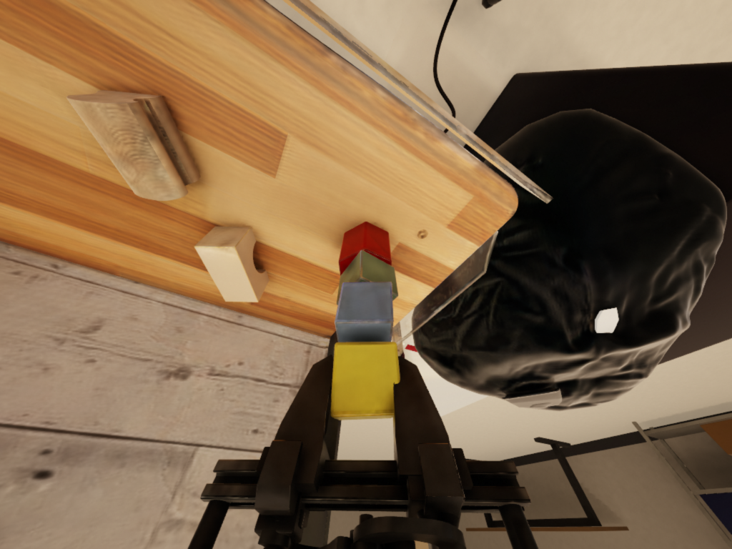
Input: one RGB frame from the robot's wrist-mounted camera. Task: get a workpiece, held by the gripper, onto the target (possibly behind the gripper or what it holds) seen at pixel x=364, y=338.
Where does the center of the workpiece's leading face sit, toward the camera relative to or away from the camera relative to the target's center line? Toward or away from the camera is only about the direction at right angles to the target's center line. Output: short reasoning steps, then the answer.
Leading end at (364, 350), target at (364, 338)
Gap along the axis ≈ 5.6 mm
Pushed straight on, it lands at (364, 340)
Its miss has a component of 2.1 px away from the camera
Scale that way ≈ 1.06 px/mm
Offset = 2.1 / 1.06 = 2.0 mm
=> Away

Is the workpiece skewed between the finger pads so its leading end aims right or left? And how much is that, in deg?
Left, 2 degrees

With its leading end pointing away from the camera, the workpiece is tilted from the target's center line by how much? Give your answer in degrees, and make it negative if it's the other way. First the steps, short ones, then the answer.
Leading end at (364, 350)
20 mm back along its center line: (365, 394)
If it were straight, that would be at (364, 391)
The difference has a component of 4.2 px away from the camera
At about 0.89 px/mm, that's 4.2 / 0.89 = 4.7 mm
Its back end leans asin(4.7 / 20) = 14° that way, so its leading end points toward the camera
=> -14

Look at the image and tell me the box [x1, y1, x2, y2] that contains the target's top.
[333, 321, 394, 353]

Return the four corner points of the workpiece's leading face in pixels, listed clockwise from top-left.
(334, 341), (397, 340), (387, 357), (336, 358)

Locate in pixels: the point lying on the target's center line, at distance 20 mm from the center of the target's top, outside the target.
(364, 376)

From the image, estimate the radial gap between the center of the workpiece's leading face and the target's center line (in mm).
2.0 mm
